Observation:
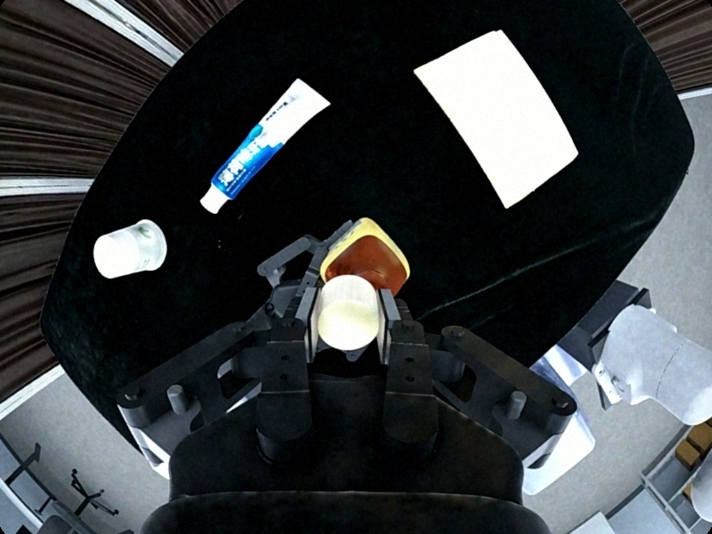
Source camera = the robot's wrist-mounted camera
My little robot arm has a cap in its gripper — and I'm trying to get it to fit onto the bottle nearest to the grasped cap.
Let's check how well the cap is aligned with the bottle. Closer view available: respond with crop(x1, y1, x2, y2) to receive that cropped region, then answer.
crop(270, 230, 420, 380)
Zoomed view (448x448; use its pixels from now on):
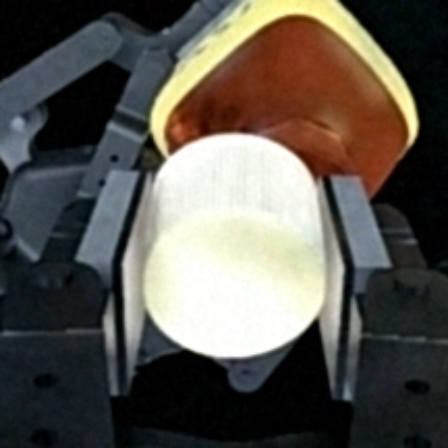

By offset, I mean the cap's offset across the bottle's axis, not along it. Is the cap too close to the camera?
Yes.

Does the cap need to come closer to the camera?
No.

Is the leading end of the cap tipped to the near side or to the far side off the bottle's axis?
Near side

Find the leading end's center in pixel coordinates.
(236, 207)

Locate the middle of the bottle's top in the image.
(300, 203)

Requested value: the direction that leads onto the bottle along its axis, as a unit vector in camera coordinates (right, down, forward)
[0.00, -0.21, 0.98]

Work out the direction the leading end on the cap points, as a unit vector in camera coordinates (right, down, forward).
[-0.01, -0.43, 0.90]

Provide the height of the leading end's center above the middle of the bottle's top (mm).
11.4 mm

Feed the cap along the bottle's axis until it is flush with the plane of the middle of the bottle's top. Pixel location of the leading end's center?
(237, 188)

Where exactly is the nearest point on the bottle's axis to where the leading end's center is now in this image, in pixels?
(303, 223)

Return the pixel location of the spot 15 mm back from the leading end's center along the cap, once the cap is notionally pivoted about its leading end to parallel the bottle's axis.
(233, 235)
